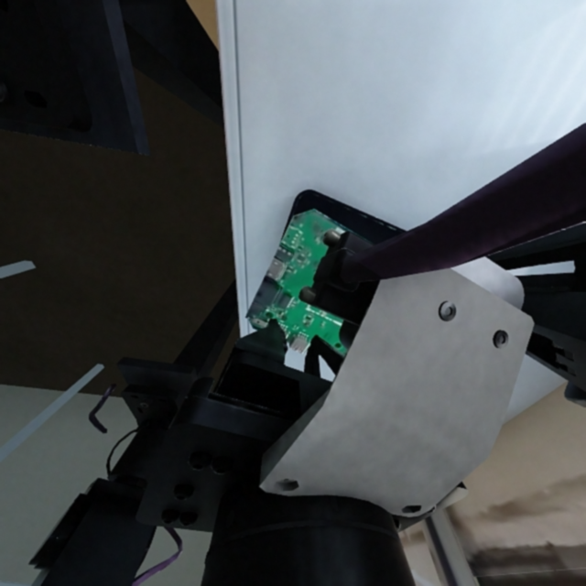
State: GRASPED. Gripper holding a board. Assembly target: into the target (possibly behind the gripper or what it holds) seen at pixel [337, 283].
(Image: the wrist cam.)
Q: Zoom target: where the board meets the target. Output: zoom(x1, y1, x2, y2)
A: zoom(190, 120, 520, 450)
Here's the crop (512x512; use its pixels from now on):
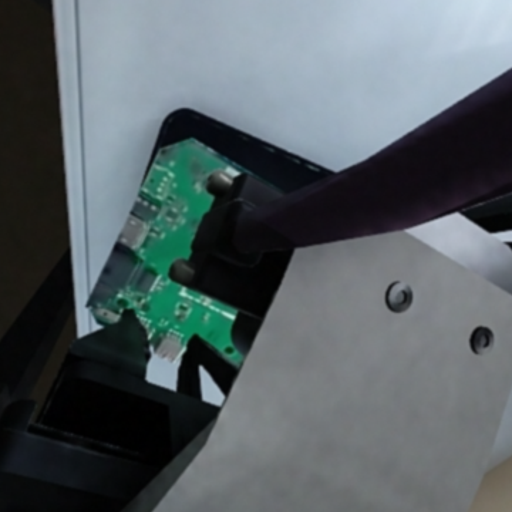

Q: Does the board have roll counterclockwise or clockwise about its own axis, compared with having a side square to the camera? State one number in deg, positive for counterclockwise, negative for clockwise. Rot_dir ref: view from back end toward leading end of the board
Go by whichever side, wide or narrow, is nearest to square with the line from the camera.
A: 36

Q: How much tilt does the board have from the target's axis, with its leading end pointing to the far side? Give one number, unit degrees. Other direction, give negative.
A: 6

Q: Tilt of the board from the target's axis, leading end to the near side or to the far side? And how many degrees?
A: 6° to the far side

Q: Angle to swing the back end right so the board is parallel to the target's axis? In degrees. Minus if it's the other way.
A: -7

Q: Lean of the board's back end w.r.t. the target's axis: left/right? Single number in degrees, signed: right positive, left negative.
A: 7

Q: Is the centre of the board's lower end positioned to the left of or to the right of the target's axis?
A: left

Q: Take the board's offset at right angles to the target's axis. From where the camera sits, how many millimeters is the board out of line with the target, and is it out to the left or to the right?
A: 11 mm, to the left

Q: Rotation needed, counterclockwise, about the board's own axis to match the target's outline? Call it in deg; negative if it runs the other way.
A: 7

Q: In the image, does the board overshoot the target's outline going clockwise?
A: Yes.

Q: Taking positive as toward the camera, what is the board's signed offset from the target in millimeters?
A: -4 mm

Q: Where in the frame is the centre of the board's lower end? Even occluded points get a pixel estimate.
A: (211, 276)

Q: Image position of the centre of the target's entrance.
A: (228, 254)

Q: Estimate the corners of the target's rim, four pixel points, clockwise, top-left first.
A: (171, 104), (387, 198), (263, 349), (105, 298)

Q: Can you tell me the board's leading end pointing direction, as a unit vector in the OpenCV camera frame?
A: [-0.03, -0.39, 0.92]

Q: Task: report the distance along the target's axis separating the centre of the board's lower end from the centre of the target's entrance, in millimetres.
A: 11

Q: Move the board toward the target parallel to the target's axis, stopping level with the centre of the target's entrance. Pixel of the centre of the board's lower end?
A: (209, 266)
